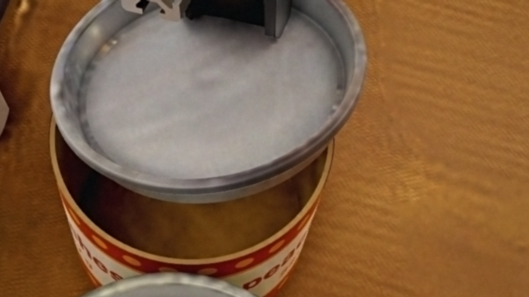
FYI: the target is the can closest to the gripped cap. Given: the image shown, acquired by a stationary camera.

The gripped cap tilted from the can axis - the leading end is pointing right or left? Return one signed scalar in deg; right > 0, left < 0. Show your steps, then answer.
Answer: Leading end at (211, 93)
10 mm back along its center line: (205, 59)
If it were straight, that would be at (212, 68)
The difference has a component of 8.0 px left
At about 4.83 px/mm, that's 8.0 / 4.83 = 1.7 mm
Its back end leans asin(1.7 / 10) = 10° that way, so its leading end points right
So: 10
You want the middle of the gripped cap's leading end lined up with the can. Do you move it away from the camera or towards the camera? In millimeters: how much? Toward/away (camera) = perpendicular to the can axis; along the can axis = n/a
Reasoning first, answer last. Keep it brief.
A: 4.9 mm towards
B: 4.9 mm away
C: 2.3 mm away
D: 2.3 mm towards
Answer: Leading end at (211, 93), can at (192, 132)
Gap along the axis ≈ 14.0 mm
Pushed straight in, it lands at (209, 124)
Its miss has a component of 8.8 px away from the camera
Scale that way ≈ 3.84 px/mm
Offset = 8.8 / 3.84 = 2.3 mm
So: D
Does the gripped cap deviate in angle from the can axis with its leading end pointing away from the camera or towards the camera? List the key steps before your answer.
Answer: If it were straight, the gripped cap would be seen about 31° from end-on
It's seen about 44° from end-on
Its back end leans 44 - 31 = 13° away from the camera, so its leading end points towards the camera
So: towards
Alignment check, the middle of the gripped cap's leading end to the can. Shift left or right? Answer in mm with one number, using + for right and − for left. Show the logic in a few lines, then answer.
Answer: Leading end at (211, 93), can at (192, 132)
Gap along the axis ≈ 14.0 mm
Pushed straight in, it lands at (209, 124)
Its miss has a component of 17.2 px right
Scale that way ≈ 4.34 px/mm
Offset = 17.2 / 4.34 = 4.0 mm
So: -4.0
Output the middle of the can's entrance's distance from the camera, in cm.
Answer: 21.0 cm
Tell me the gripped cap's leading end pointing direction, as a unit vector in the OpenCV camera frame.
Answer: [0.13, 0.58, 0.80]
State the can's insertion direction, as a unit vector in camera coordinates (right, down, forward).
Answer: [-0.03, 0.39, 0.92]
